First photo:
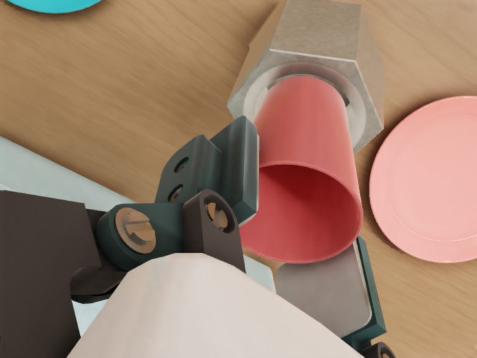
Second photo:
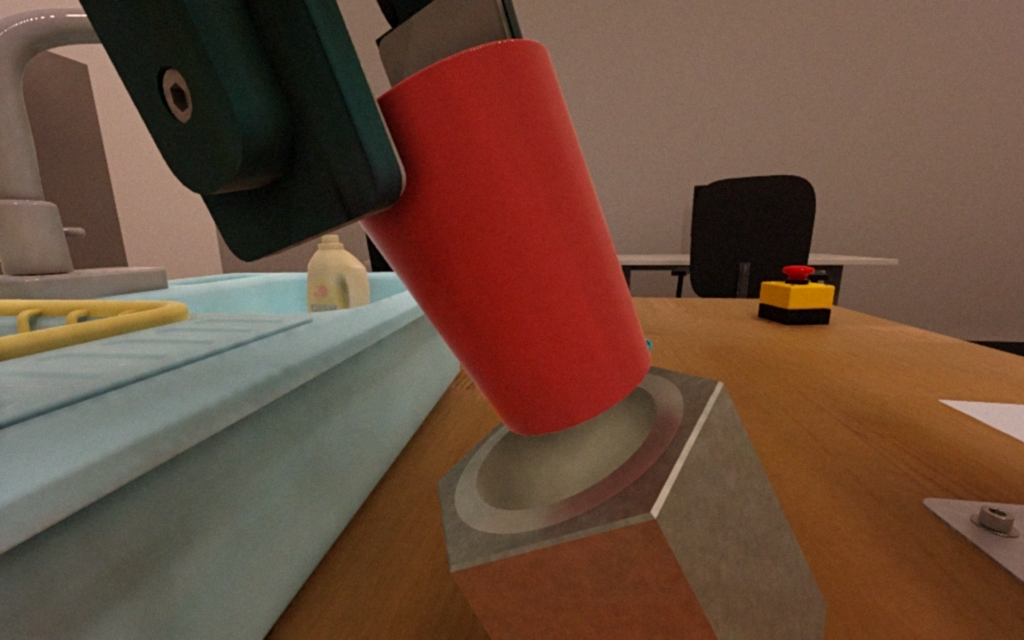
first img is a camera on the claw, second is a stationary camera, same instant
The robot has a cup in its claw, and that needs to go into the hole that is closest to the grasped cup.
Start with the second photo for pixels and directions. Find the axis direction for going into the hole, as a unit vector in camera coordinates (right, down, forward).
[0.47, 0.87, 0.14]
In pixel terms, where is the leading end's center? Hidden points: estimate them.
[574, 384]
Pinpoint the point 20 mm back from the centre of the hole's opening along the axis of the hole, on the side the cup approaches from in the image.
[513, 348]
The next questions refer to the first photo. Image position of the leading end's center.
[302, 113]
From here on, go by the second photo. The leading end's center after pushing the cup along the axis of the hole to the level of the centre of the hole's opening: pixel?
[591, 417]
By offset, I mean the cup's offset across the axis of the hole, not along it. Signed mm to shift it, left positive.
6.9 mm
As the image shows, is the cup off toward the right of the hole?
Yes
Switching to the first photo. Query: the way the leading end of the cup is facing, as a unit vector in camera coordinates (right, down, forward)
[0.16, -0.66, 0.74]
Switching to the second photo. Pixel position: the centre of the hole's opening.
[561, 437]
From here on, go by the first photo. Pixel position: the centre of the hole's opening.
[303, 117]
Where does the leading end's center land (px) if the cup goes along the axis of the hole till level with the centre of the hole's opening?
[305, 102]
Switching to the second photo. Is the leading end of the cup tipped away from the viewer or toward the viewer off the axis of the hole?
away
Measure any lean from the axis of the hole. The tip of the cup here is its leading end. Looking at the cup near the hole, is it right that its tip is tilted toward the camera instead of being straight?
No
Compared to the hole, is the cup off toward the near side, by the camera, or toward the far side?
Toward the far side, 1.5 mm.
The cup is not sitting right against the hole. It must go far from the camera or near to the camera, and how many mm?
Near to the camera, by 1.5 mm.
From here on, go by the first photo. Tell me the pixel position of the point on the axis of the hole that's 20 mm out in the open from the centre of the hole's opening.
[296, 148]
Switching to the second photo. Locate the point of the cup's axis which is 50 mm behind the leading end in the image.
[448, 141]
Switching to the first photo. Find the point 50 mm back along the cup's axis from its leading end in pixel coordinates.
[290, 209]
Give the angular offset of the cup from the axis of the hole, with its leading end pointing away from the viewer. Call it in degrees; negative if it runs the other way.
0
